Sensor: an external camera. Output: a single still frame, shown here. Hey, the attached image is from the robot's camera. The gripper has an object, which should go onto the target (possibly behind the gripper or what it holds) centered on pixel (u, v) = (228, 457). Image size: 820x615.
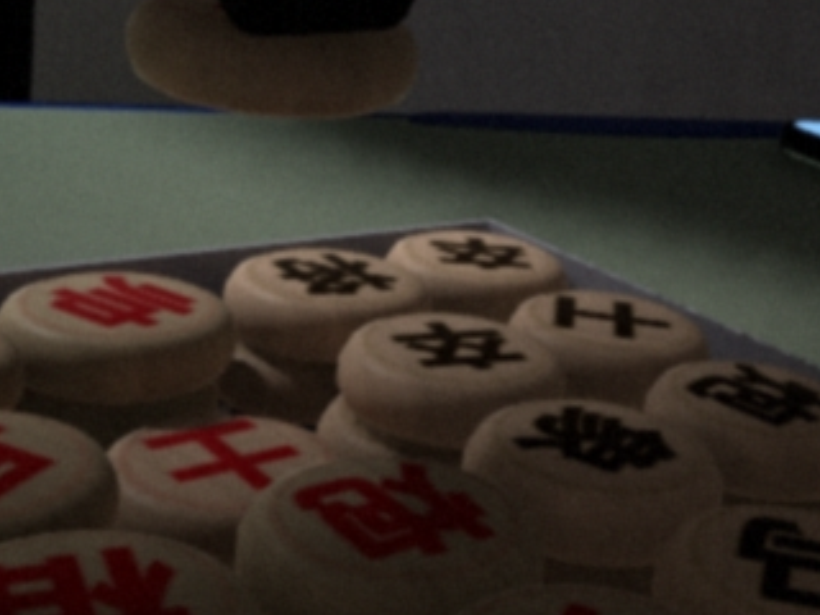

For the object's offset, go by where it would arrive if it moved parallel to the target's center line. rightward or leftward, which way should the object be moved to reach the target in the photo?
leftward

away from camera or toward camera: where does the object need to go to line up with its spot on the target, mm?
away from camera, 2.5 mm
